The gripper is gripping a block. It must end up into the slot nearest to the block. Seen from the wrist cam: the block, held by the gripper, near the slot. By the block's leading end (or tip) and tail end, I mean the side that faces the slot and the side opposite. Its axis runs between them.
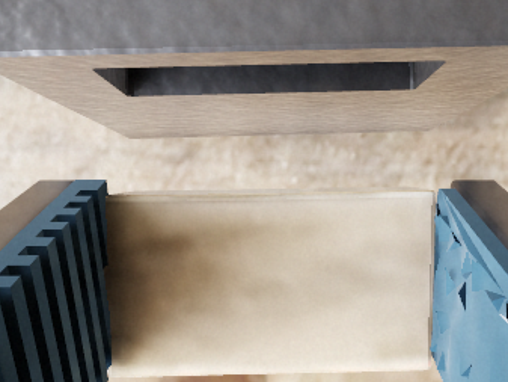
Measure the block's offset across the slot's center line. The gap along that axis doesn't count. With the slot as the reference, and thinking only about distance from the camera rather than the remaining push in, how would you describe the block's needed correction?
Further from the camera
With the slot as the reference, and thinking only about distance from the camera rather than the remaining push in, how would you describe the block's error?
Closer to the camera than the target
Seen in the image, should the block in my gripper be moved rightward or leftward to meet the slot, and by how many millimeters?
Rightward, 0.7 mm
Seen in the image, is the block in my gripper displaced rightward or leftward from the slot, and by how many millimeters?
Leftward, 0.7 mm
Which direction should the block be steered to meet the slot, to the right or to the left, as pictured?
It should be steered to the right.
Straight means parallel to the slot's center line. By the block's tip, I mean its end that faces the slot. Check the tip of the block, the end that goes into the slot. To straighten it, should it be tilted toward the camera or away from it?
Away from it
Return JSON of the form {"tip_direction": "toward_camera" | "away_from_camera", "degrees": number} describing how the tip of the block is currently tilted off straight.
{"tip_direction": "toward_camera", "degrees": 4.8}
